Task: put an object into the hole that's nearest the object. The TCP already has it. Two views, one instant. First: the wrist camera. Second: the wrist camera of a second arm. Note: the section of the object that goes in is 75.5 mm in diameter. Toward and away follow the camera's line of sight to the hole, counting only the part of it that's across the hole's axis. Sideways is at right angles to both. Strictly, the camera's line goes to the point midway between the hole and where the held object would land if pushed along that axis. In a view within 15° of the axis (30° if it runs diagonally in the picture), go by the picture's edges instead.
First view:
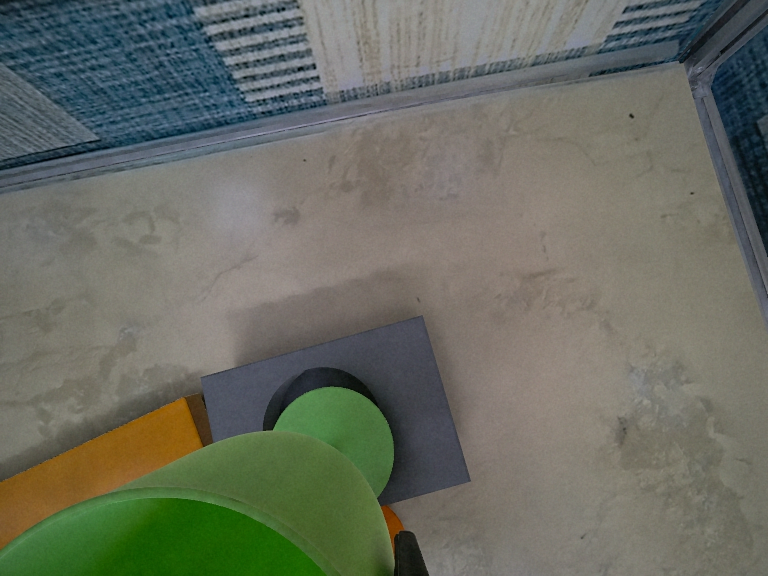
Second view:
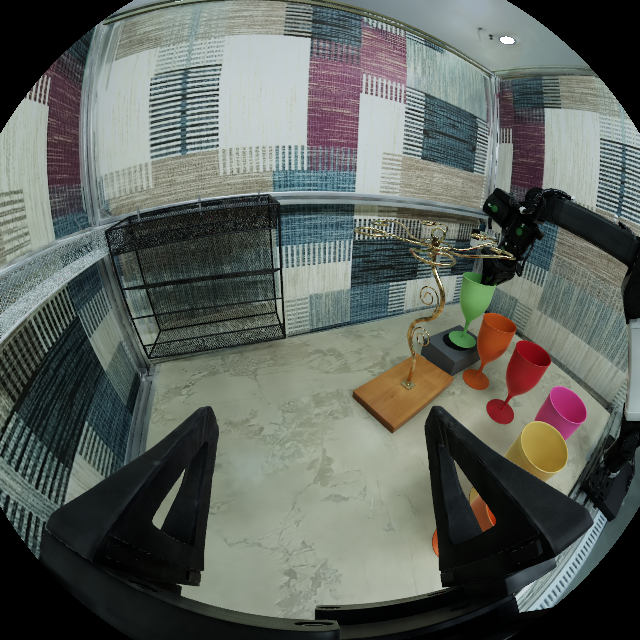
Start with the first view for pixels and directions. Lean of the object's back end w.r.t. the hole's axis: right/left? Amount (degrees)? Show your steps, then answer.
Leading end at x=331, y=450
50 mm back along its center line: x=313, y=482
If it were straight, that would be at x=312, y=484
The difference has a component of 0.4 px right
At about 2.12 px/mm, that's 0.4 / 2.12 = 0.2 mm
Its back end leans asin(0.2 / 50) = 0° that way
=> 0°
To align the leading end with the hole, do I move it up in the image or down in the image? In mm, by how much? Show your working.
Leading end at x=331, y=450, hole at x=322, y=428
Gap along the axis ≈ 12.5 mm
Pushed straight in, it lands at x=335, y=444
Its miss has a component of 16.0 px down in the image
Scale that way ≈ 1.63 px/mm
Offset = 16.0 / 1.63 = 9.8 mm
=> 9.8 mm up
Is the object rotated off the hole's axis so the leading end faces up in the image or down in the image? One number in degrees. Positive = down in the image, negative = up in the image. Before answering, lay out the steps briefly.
Leading end at x=331, y=450
50 mm back along its center line: x=313, y=482
If it were straight, that would be at x=312, y=484
The difference has a component of 1.4 px up in the image
At about 2.27 px/mm, that's 1.4 / 2.27 = 0.6 mm
Its back end leans asin(0.6 / 50) = 1° that way, so its leading end points down in the image
=> 1
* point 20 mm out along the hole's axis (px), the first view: x=315, y=437
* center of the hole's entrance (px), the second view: x=456, y=341
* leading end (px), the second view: x=462, y=339
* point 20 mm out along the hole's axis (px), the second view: x=458, y=335
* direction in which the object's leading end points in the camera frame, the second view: [-0.01, 0.86, 0.50]
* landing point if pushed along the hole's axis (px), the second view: x=460, y=343
